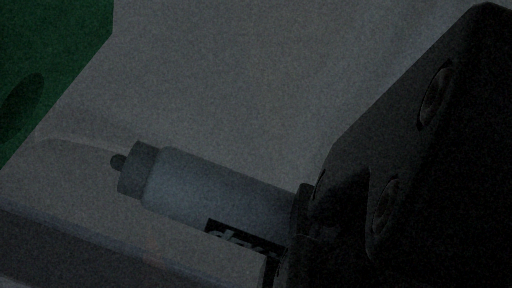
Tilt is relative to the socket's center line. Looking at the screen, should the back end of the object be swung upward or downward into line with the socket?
downward
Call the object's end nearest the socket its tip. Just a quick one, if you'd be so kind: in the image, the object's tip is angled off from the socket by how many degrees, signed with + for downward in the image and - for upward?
+8°
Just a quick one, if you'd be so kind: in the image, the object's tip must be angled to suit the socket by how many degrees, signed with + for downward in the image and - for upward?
-8°
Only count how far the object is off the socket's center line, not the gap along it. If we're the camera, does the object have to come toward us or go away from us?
toward us
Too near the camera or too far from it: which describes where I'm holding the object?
Too far from it.
